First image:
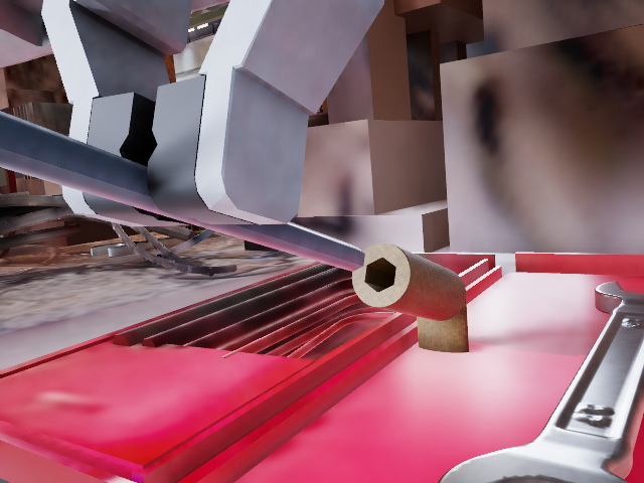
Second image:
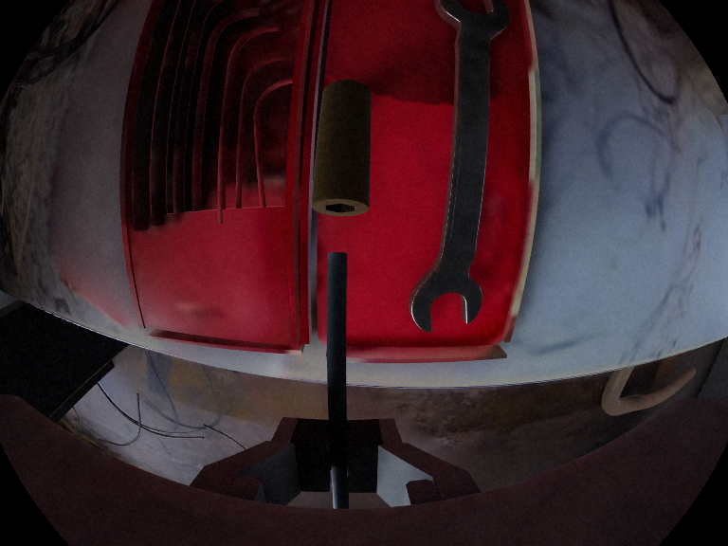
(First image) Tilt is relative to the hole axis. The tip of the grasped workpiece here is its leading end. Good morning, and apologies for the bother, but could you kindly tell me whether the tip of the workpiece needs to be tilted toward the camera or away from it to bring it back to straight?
Toward

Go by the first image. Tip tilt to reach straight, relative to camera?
1.5° toward the camera.

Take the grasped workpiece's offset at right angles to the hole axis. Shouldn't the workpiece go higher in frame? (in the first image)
No

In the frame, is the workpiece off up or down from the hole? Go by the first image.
up
